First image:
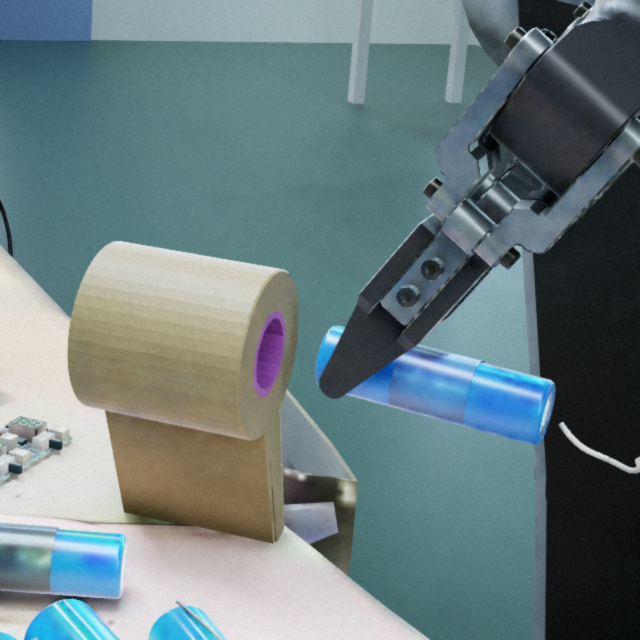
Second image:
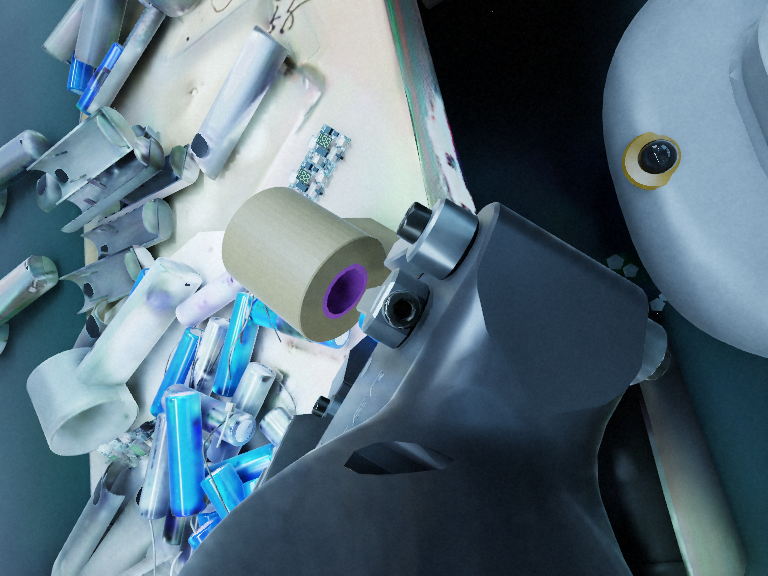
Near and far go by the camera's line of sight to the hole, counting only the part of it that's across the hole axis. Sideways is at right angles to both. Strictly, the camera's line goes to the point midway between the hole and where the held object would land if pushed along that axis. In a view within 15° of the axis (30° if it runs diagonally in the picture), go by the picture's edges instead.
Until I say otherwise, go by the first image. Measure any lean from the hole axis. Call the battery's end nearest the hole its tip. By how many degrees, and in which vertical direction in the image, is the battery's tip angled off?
4° up
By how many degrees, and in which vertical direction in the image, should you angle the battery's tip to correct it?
4° down
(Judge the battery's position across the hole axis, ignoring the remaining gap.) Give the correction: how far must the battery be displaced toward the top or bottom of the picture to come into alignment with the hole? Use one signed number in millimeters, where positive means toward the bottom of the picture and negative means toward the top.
+3 mm
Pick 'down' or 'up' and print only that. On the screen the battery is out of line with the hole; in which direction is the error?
up
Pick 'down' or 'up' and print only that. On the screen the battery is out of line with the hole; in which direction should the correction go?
down
